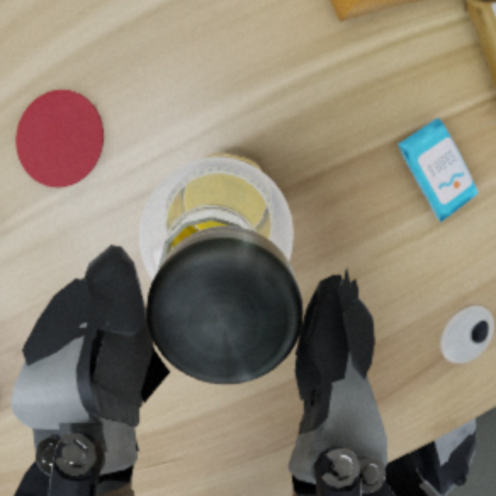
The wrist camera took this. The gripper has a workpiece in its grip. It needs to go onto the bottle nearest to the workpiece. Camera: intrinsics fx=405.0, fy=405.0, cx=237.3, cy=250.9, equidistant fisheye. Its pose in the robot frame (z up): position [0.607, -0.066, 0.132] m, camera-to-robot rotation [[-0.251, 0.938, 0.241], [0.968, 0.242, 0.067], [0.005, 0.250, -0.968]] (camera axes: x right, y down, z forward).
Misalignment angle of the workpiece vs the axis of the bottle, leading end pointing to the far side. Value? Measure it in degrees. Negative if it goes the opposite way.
-1
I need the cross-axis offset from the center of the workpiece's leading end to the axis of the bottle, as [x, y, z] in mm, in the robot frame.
[-0.8, -6.1, 0.0]
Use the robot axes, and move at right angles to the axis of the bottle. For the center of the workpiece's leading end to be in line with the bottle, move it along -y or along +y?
-y
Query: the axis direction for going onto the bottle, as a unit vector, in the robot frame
[0.00, 0.00, -1.00]
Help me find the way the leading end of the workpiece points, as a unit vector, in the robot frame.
[-0.01, 0.01, -1.00]
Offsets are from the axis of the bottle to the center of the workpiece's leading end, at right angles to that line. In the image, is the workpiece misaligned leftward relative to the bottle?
No
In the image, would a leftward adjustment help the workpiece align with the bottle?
Yes
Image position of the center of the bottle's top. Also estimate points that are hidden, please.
(210, 269)
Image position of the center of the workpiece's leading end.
(226, 294)
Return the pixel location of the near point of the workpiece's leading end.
(236, 225)
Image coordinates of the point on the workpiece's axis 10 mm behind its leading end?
(225, 307)
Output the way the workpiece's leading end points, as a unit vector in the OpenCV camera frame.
[0.01, -0.26, 0.97]
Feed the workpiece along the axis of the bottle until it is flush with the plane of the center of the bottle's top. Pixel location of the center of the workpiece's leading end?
(227, 275)
